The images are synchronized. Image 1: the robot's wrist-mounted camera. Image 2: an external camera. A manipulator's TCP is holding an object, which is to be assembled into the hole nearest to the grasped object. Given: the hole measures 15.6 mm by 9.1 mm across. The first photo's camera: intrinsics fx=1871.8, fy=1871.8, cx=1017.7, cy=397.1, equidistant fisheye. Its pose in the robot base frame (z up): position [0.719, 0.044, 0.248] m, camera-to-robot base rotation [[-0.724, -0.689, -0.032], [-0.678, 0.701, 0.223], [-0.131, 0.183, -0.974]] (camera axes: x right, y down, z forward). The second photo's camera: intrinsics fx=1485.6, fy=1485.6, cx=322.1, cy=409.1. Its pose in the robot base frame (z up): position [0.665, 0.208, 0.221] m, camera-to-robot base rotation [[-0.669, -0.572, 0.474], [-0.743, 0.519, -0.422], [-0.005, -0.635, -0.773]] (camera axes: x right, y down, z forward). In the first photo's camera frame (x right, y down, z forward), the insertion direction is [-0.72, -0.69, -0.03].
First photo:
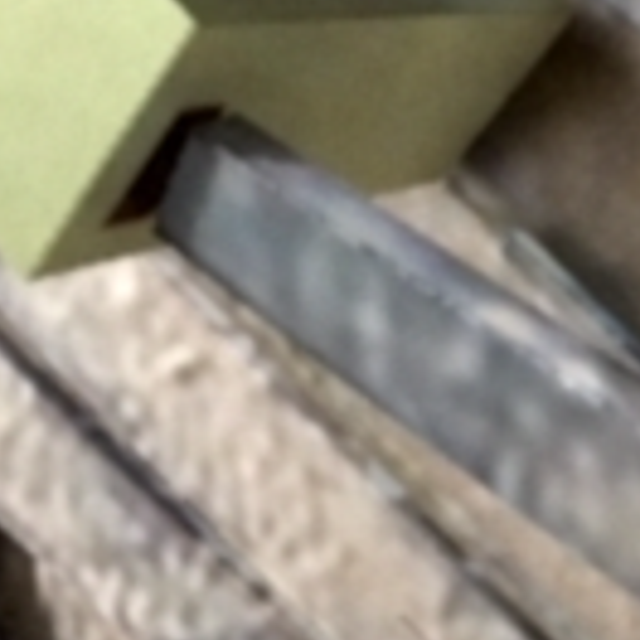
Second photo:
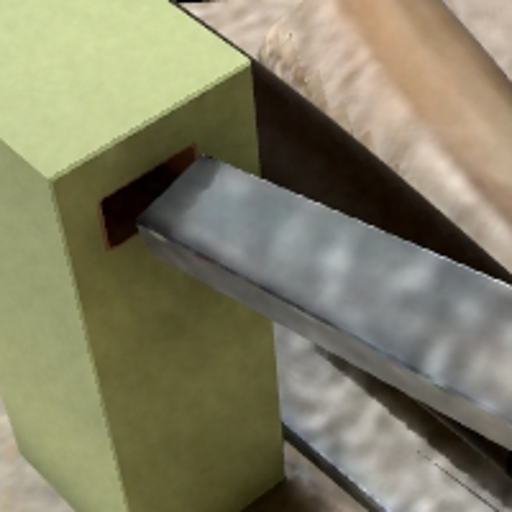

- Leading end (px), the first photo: x=188, y=168
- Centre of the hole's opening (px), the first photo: x=164, y=165
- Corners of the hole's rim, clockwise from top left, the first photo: x=179, y=111, x=228, y=104, x=151, y=216, x=101, y=228
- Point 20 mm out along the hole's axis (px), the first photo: x=291, y=299
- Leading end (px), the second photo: x=171, y=201
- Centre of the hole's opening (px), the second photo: x=151, y=197
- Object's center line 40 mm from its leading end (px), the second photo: x=419, y=321
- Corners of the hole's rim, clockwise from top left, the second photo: x=100, y=201, x=193, y=144, x=199, y=194, x=110, y=250
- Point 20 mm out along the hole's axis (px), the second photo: x=246, y=276
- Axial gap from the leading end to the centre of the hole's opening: 2 mm
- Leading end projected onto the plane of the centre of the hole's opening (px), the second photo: x=161, y=193
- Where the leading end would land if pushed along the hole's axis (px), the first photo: x=173, y=153

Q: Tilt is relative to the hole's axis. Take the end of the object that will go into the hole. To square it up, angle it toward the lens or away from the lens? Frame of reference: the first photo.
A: Toward the lens

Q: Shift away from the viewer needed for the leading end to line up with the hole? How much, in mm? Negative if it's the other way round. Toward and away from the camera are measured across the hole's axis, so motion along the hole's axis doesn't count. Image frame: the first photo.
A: 1

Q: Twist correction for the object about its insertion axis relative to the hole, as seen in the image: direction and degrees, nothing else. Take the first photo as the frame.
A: clockwise 12°

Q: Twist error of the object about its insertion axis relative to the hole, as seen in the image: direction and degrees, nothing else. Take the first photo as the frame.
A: counterclockwise 12°

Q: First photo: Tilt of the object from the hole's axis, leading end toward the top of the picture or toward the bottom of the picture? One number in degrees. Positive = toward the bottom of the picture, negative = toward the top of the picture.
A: 10

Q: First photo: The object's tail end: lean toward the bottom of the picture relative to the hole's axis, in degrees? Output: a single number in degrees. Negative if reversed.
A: -10

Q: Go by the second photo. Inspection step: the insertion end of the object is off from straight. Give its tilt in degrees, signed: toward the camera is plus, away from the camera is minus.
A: 4°

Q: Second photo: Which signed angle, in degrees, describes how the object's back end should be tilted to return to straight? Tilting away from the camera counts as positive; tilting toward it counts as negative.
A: -4°
